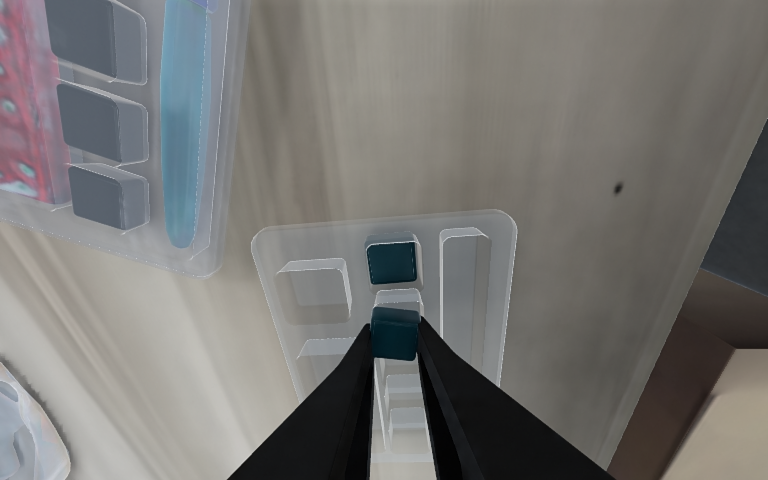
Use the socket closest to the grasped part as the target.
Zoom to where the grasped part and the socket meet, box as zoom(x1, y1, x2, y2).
zoom(330, 250, 460, 380)
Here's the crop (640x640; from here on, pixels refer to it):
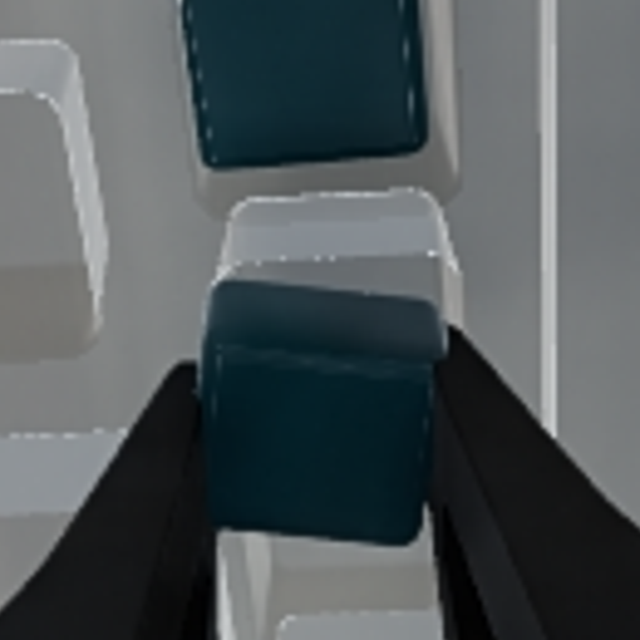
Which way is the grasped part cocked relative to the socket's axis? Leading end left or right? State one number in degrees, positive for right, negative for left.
0
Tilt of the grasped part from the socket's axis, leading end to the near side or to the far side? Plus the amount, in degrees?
Far side, 2°
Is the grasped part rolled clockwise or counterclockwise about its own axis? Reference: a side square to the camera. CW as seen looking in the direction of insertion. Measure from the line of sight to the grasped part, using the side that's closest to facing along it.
Clockwise
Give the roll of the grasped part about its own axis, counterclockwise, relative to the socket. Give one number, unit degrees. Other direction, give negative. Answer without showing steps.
-11
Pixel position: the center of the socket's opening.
[342, 368]
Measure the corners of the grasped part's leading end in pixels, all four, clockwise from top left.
[211, 265], [443, 289], [411, 474], [193, 451]
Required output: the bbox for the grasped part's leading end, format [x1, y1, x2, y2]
[193, 265, 443, 474]
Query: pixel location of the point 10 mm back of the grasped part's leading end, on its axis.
[315, 453]
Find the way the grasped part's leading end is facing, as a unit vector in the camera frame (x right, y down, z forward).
[0.03, -0.34, 0.94]
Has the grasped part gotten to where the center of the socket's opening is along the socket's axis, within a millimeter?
Yes
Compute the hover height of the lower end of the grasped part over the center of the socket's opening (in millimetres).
0.7 mm
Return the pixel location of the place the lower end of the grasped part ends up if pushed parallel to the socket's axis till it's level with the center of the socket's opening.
[314, 368]
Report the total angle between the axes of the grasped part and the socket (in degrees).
2°
